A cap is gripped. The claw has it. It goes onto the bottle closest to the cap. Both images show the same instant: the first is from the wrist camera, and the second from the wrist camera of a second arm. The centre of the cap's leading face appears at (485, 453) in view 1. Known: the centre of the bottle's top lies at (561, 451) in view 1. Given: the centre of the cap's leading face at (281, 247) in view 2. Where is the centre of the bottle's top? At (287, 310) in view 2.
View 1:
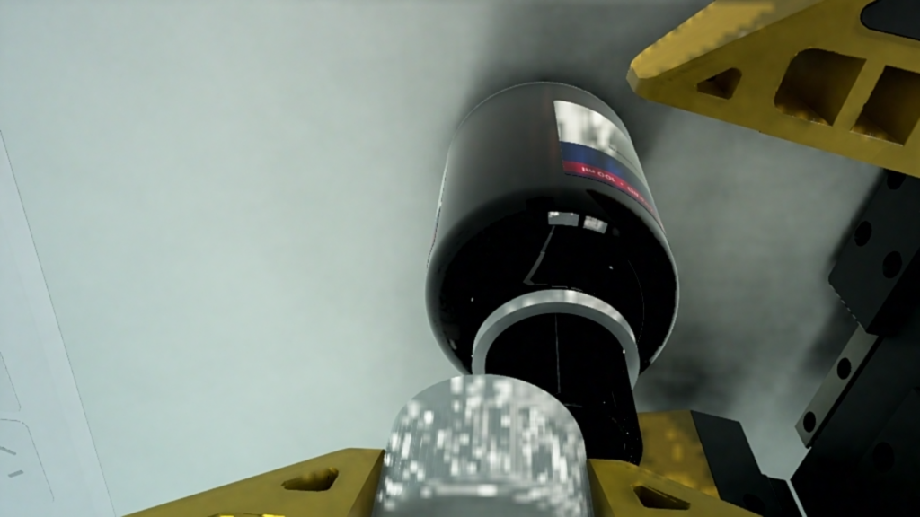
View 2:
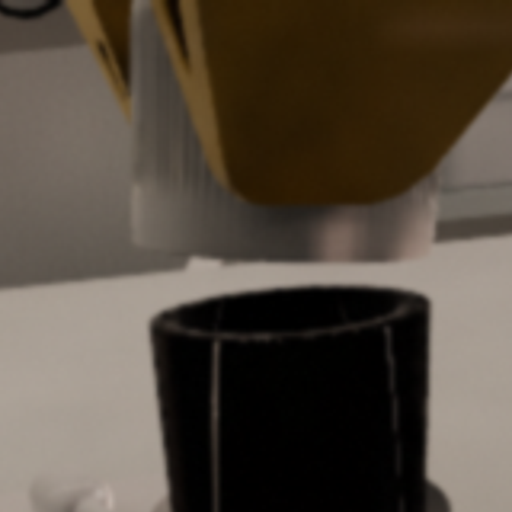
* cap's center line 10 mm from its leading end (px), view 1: (483, 508)
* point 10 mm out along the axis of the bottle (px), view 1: (565, 509)
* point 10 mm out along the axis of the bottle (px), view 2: (281, 178)
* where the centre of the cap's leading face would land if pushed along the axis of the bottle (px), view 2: (283, 288)
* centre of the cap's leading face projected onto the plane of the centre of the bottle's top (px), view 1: (486, 434)
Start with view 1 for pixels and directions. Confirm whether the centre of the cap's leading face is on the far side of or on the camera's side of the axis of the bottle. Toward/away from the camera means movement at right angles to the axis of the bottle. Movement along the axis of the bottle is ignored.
camera's side
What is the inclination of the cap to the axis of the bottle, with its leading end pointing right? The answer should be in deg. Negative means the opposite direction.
-0.4
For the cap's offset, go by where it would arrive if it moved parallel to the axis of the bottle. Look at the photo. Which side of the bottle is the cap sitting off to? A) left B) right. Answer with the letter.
A
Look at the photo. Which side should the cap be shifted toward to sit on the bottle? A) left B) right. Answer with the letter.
B
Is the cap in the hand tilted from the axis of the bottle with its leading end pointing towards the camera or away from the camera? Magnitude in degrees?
away, 6.2 degrees
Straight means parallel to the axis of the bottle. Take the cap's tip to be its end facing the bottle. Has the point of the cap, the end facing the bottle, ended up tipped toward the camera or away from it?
Away from it
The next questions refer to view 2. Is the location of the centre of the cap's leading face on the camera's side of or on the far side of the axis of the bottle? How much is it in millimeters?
far side, 11.3 mm
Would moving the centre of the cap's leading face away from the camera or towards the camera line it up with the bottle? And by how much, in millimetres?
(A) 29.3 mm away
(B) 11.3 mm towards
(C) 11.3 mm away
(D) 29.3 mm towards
B
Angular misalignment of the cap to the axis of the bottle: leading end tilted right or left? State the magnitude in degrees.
left, 5.9 degrees
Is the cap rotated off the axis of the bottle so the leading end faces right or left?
left
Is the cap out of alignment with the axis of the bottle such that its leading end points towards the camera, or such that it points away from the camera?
towards
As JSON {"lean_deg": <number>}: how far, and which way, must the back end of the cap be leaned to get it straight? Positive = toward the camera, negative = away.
{"lean_deg": 1.7}
